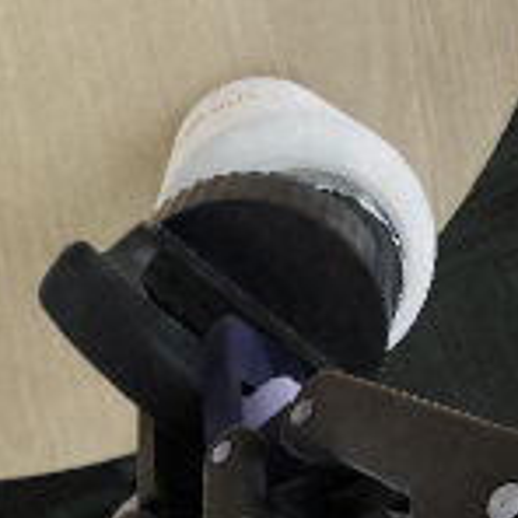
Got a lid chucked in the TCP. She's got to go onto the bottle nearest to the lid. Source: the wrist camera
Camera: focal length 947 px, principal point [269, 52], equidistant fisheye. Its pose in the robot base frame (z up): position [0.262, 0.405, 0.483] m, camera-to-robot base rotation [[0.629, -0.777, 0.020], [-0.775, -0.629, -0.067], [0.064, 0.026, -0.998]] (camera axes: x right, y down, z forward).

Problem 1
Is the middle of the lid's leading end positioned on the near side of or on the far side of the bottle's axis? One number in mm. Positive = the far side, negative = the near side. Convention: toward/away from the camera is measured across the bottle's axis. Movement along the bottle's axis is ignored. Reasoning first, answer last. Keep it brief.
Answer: Leading end at [257, 294], bottle at [305, 284]
Gap along the axis ≈ 16.0 mm
Pushed straight on, it lands at [254, 278]
Its miss has a component of 19.9 px to the near side
Scale that way ≈ 3.46 px/mm
Offset = 19.9 / 3.46 = 5.8 mm
Answer: -5.8

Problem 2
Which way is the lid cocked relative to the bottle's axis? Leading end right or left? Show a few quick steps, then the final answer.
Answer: Leading end at [257, 294]
10 mm back along its center line: [252, 311]
If it were straight, that would be at [259, 305]
The difference has a component of 8.0 px left
At about 4.02 px/mm, that's 8.0 / 4.02 = 2.0 mm
Its back end leans asin(2.0 / 10) = 12° that way, so its leading end points right
Answer: Right

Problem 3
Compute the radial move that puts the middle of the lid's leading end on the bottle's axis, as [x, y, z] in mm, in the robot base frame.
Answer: [7.3, -12.3, 0.0]

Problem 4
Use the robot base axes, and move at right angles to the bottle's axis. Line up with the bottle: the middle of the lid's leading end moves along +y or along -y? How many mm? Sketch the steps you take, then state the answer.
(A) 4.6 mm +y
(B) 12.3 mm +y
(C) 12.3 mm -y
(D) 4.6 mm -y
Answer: Move right ≈ 13.1 mm, along [0.81, -0.58, 0.00]
Move to the far side ≈ 5.8 mm, along [-0.58, -0.81, 0.00]
y: 13.1 × -0.58 + 5.8 × -0.81 = -12.3 mm
Answer: C

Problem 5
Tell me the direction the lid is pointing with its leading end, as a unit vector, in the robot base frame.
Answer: [0.23, -0.02, -0.97]
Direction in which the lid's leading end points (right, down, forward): [0.10, -0.19, 0.98]
